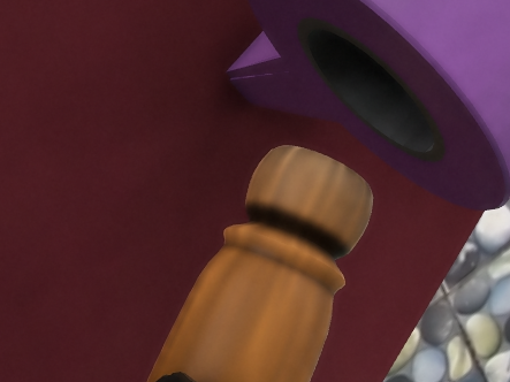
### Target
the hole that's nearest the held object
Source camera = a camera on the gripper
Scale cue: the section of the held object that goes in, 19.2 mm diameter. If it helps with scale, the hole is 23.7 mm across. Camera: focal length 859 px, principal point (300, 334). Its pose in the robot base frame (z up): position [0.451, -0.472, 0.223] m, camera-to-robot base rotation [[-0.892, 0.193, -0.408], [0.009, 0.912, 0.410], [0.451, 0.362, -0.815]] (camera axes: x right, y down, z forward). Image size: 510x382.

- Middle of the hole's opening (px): (370, 93)
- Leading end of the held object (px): (324, 169)
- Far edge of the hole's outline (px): (355, 110)
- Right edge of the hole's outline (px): (430, 150)
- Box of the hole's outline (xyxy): [307, 28, 434, 152]
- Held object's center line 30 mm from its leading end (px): (241, 354)
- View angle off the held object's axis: 73°
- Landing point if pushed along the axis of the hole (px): (375, 111)
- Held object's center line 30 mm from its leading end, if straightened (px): (188, 320)
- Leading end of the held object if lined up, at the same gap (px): (316, 152)

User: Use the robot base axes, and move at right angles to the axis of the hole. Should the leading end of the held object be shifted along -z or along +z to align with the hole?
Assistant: +z

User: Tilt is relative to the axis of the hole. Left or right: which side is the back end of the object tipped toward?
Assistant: Right

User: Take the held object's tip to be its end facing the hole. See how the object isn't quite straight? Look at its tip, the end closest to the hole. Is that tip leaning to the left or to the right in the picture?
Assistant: Left

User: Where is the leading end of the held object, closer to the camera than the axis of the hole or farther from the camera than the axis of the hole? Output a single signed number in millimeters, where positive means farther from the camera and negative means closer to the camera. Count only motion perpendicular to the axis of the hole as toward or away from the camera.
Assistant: 4.7

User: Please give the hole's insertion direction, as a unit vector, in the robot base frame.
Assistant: [-0.75, -0.66, 0.00]

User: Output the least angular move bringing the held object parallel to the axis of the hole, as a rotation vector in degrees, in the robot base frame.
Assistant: [-9, 10, -12]

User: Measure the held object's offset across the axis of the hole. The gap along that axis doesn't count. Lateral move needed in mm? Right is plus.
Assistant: -2.4 mm

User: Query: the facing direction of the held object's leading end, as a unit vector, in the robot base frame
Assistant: [-0.58, -0.78, -0.24]

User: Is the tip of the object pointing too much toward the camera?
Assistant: No

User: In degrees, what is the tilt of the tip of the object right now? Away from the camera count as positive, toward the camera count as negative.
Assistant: +7°
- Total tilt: 18°
